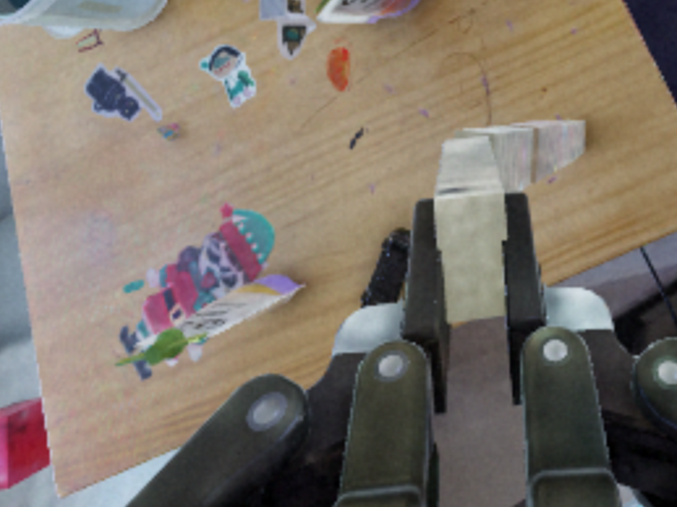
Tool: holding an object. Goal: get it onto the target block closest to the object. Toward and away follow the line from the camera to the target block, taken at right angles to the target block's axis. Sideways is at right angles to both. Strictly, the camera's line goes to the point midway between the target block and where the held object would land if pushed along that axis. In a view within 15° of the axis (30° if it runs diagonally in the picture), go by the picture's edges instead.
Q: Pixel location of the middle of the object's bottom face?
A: x=468, y=176
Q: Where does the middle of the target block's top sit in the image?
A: x=471, y=169
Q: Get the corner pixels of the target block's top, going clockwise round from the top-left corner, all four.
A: x=453, y=129, x=495, y=132, x=490, y=210, x=447, y=205
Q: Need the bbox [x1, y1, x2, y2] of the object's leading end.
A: [443, 135, 494, 218]
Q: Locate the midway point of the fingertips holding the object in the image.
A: x=474, y=229
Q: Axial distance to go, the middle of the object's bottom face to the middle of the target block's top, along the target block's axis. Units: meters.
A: Hard to tell from this far: roughly 0.0000 to 0.0180 m. A closer look would settle it.
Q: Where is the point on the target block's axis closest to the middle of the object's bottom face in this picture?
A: x=465, y=171
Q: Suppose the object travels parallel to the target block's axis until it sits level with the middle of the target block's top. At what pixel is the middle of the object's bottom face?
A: x=474, y=174
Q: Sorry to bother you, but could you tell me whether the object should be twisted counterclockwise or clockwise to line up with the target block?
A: Clockwise
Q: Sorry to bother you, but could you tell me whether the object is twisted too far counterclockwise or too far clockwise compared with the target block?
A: Counterclockwise
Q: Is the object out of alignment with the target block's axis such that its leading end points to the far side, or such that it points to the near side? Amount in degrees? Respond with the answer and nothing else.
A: far side, 14°
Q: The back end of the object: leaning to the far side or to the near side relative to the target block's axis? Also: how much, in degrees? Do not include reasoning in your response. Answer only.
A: near side, 14°
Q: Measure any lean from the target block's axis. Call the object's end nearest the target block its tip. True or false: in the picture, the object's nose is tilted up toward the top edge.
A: True
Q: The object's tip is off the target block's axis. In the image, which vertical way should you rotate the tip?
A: Down
